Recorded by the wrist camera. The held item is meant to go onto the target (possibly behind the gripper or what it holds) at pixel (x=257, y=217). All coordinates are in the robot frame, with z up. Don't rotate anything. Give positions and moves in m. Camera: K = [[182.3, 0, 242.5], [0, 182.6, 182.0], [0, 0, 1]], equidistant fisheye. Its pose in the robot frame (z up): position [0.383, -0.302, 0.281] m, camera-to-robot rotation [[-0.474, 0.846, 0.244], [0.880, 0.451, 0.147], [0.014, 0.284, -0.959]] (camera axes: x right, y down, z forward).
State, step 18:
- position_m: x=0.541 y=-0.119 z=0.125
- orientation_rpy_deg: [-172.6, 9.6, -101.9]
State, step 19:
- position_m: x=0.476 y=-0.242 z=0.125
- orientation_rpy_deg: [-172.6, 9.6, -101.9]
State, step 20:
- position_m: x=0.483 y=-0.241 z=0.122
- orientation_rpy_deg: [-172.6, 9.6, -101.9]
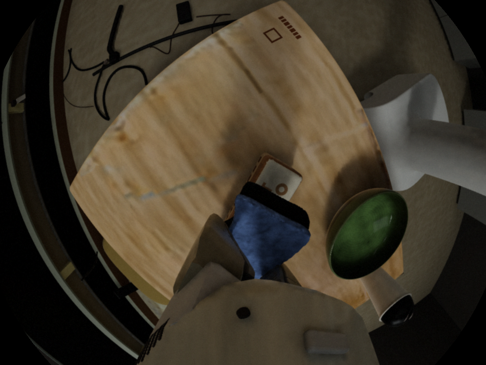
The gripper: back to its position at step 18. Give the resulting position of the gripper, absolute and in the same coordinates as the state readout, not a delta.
x=0.541 y=-0.119 z=0.125
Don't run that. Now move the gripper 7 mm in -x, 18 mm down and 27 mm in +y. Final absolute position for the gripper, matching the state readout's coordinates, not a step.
x=0.476 y=-0.214 z=0.104
